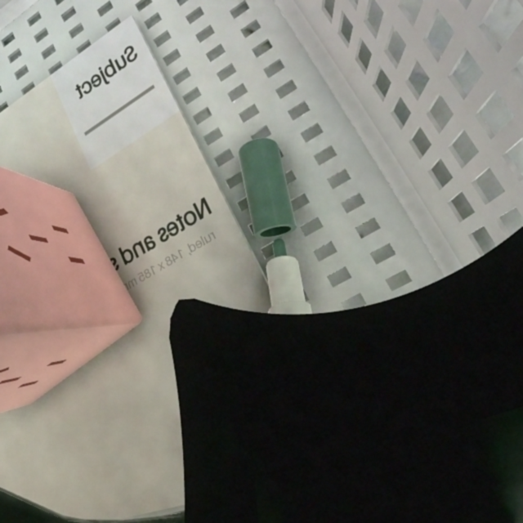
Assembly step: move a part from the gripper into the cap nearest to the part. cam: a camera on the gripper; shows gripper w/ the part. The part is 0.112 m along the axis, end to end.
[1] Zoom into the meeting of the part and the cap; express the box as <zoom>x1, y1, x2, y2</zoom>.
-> <zoom>220, 200, 350, 330</zoom>
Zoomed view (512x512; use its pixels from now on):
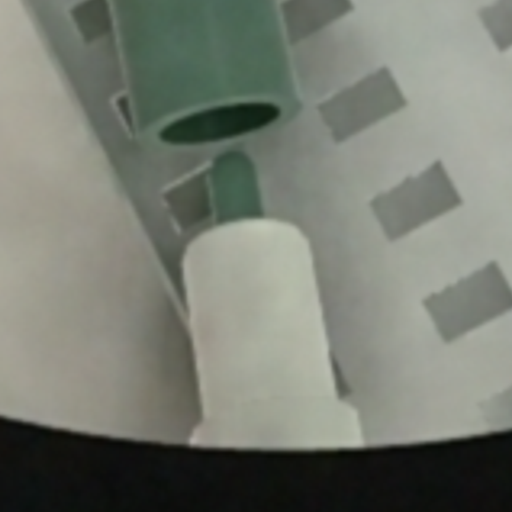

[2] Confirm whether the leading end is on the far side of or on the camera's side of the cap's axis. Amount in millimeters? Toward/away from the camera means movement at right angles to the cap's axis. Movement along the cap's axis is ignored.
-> 2.3 mm to the camera's side

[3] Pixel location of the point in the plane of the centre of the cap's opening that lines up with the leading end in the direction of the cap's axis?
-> (220, 115)

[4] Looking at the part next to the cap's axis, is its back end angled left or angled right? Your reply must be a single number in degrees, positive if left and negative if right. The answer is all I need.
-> 2

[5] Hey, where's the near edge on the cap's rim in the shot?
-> (216, 106)

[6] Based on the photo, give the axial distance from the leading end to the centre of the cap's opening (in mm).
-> 3.4

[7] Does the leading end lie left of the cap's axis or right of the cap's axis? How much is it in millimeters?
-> 0.2 mm right

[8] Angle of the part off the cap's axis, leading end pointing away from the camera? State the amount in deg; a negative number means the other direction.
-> 16

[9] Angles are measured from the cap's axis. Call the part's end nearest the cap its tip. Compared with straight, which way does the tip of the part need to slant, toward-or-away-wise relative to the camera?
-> Toward the camera

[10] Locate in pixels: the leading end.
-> (229, 156)

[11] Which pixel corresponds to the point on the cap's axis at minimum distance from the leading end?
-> (228, 163)

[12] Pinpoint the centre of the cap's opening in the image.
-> (220, 123)

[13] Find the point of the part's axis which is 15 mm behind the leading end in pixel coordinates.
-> (257, 327)

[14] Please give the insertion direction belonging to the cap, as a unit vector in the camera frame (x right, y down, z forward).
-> [-0.19, -0.96, 0.20]

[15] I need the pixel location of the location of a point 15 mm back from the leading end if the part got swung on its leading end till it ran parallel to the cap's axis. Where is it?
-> (268, 340)

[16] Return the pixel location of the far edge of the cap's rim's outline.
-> (223, 139)

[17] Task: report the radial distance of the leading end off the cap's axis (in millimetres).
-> 2.3
